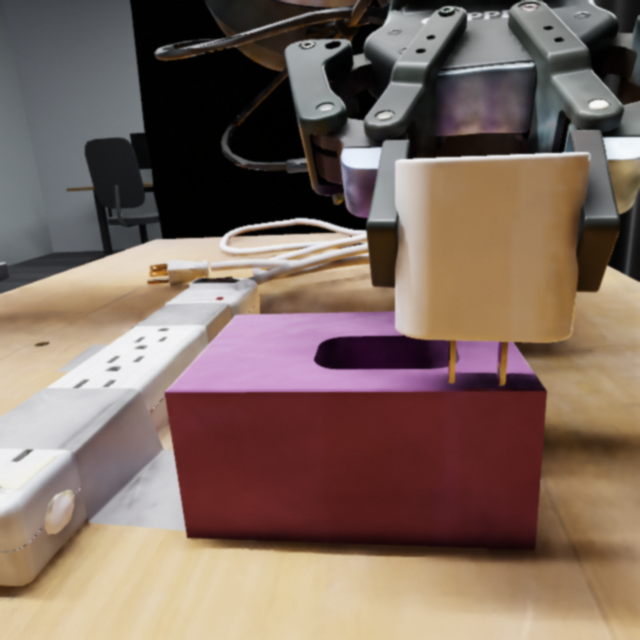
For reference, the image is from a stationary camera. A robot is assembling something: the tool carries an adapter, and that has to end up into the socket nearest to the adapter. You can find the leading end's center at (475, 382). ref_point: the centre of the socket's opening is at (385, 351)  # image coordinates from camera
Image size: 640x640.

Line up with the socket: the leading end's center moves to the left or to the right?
left

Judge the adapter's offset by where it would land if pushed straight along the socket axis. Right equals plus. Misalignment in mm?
26 mm

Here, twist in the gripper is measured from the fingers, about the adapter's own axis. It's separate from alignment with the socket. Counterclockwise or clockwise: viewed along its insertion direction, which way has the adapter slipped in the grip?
It has slipped counterclockwise in the grip.

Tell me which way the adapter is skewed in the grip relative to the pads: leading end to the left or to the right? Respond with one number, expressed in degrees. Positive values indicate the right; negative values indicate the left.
+1

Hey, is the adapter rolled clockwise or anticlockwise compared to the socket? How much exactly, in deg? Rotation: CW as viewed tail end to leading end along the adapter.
clockwise, 5°

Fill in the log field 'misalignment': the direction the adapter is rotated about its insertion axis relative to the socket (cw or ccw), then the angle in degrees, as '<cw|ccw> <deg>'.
cw 5

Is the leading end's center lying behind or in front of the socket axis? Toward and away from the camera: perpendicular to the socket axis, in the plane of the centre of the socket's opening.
in front

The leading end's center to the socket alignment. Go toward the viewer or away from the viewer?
away

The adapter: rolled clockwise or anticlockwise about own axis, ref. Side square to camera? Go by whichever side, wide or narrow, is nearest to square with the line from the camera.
anticlockwise
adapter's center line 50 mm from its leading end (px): (485, 189)
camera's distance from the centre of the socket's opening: 17.6 cm
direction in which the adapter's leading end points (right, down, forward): [0.04, 0.96, 0.29]
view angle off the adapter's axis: 67°
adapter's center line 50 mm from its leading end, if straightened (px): (481, 189)
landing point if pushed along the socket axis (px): (475, 390)
